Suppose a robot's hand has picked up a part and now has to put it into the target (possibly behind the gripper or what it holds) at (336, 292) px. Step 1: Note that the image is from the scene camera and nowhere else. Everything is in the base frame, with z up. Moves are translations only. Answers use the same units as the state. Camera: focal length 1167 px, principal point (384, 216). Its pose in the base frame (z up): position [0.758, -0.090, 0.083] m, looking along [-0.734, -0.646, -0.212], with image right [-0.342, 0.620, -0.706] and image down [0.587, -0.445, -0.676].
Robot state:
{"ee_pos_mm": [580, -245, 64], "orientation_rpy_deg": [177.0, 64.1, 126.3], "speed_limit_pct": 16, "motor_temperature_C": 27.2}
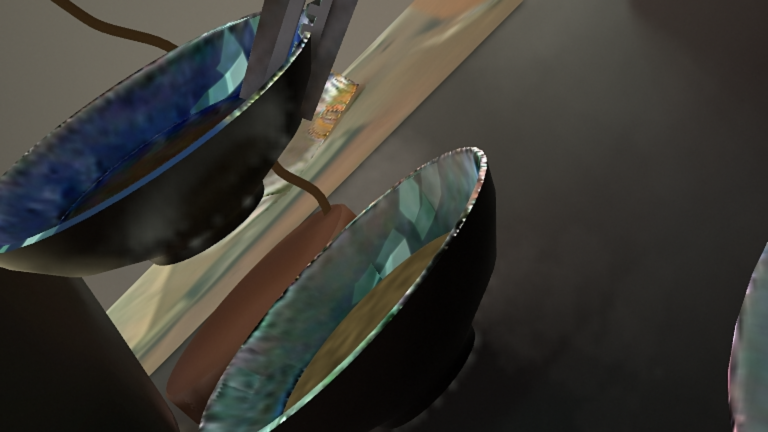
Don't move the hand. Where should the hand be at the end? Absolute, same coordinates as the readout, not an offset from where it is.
[580, -245, 64]

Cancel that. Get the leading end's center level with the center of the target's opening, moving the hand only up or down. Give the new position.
[580, -245, 36]

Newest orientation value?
[177.0, 64.1, 126.3]
